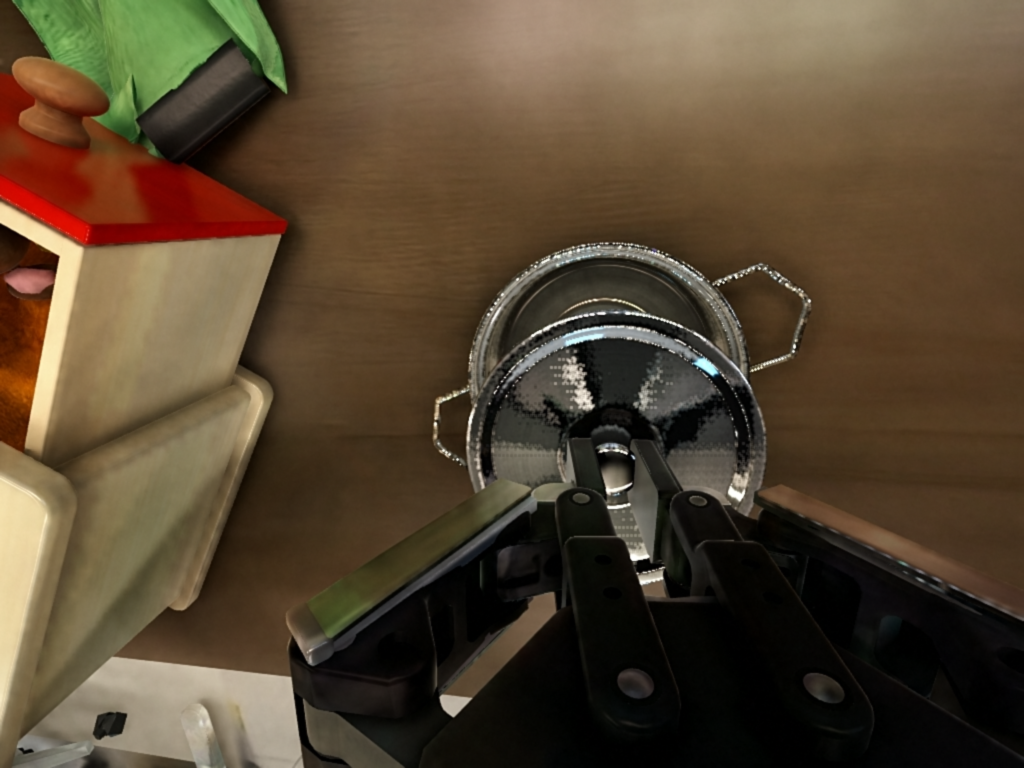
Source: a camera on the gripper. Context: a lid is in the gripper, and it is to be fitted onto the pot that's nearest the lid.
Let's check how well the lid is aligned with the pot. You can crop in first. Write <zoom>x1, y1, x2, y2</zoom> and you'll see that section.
<zoom>360, 150, 930, 720</zoom>
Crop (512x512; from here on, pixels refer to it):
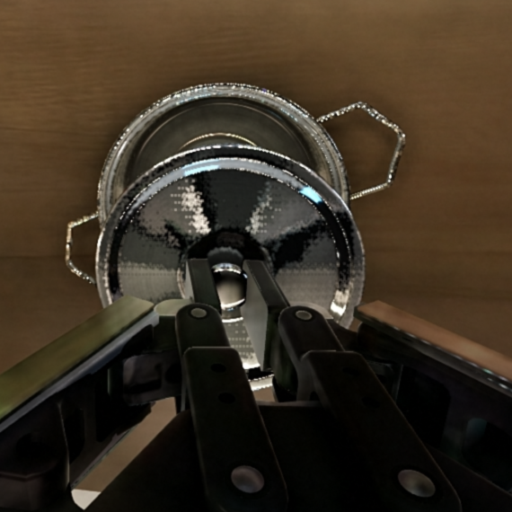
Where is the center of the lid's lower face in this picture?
(224, 274)
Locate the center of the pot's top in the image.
(218, 211)
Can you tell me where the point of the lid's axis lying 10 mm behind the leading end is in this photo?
(225, 285)
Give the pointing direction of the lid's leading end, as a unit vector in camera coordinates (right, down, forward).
[0.14, -0.26, 0.95]
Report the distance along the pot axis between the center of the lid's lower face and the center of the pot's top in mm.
19.1 mm
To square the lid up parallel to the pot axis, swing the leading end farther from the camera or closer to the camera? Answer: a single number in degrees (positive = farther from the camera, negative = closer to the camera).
-2
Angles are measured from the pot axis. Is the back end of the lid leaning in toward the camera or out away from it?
toward
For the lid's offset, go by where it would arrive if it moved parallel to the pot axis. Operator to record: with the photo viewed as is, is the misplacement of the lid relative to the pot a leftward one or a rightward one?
Rightward
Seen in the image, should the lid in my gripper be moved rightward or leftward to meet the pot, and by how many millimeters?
Leftward, 1.9 mm
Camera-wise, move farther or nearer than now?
Nearer
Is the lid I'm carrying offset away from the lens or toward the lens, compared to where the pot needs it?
It's offset away from the lens.
